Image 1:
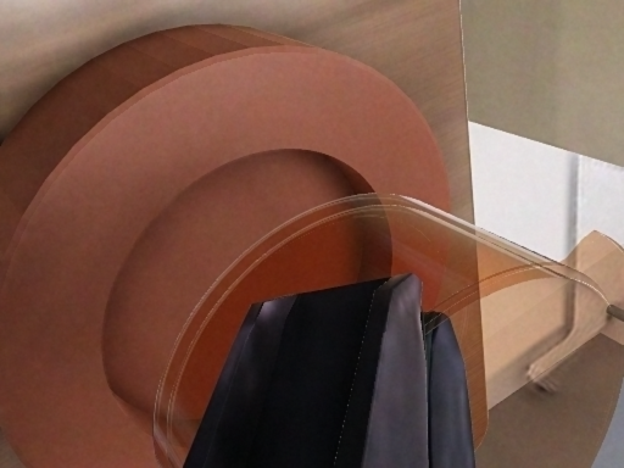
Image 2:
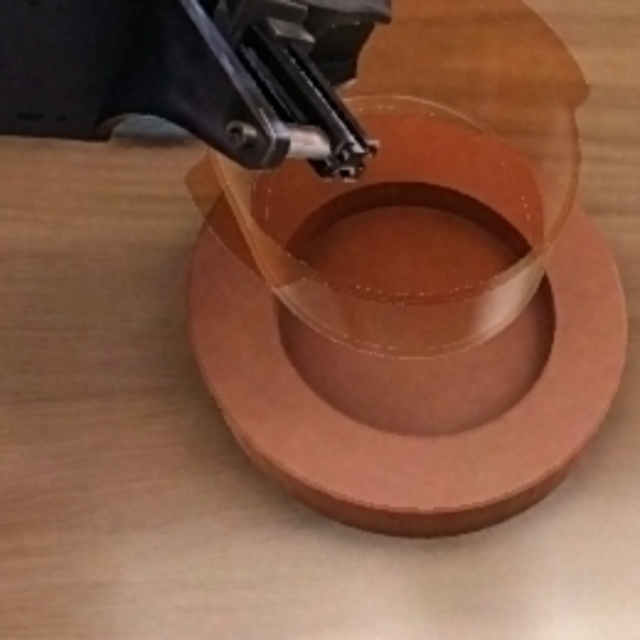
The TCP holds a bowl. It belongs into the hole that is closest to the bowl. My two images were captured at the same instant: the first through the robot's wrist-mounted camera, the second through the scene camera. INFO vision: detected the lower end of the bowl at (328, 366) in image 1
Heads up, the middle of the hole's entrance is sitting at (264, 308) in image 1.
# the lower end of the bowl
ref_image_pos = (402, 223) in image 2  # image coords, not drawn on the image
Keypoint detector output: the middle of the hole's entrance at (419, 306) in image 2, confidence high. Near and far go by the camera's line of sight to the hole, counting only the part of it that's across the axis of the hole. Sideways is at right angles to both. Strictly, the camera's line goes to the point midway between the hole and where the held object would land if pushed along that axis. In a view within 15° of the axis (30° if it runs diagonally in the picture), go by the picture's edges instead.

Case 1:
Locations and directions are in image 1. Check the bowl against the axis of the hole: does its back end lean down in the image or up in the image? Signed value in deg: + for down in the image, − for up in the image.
1

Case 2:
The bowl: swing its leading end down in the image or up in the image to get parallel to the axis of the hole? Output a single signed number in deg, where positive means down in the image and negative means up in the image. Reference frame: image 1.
1

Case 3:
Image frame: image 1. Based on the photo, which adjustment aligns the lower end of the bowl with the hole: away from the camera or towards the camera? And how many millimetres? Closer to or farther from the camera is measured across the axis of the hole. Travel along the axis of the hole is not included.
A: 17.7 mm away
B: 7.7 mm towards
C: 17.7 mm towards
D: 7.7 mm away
D

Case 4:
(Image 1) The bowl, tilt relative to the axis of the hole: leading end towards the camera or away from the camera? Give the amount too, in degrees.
towards, 1 degree

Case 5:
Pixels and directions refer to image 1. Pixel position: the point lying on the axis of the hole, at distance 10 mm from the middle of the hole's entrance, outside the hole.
(285, 326)

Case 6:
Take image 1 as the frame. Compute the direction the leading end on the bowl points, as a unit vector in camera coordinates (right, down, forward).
[-0.56, -0.39, 0.73]

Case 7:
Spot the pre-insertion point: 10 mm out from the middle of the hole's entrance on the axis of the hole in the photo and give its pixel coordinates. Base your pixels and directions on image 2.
(419, 290)

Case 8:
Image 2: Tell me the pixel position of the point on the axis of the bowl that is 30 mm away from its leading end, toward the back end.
(400, 156)

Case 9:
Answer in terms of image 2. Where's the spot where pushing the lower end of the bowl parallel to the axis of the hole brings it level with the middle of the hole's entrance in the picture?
(404, 285)

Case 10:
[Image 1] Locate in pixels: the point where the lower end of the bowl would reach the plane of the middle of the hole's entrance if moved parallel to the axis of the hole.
(246, 294)

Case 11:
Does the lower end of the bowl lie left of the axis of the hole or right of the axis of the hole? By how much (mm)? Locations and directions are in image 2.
left, 4.2 mm

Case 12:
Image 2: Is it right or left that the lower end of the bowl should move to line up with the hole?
right
